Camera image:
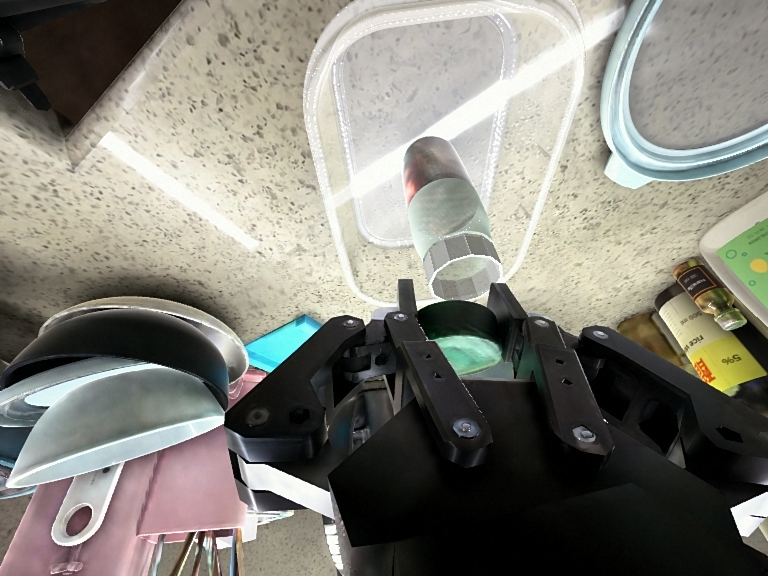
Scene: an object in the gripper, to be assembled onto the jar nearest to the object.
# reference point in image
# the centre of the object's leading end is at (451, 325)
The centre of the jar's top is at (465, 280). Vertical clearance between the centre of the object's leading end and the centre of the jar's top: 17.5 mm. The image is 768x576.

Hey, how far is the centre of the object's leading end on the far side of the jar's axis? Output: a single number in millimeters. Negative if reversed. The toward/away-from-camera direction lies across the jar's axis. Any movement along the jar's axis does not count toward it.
7
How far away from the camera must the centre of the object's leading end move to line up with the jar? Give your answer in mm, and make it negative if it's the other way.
-7
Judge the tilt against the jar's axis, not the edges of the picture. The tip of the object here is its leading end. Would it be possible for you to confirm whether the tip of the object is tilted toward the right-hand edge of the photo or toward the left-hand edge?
It is tilted toward the right-hand edge.
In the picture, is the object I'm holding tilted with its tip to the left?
No
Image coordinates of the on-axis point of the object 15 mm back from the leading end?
(454, 353)
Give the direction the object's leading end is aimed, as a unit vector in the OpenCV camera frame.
[0.04, -0.79, 0.61]
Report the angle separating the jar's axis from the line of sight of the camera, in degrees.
53°
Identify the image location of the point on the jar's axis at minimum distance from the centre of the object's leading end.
(475, 310)
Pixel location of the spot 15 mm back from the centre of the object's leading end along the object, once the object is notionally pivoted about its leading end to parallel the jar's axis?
(459, 353)
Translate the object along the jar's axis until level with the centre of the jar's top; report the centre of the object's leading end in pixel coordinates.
(444, 296)
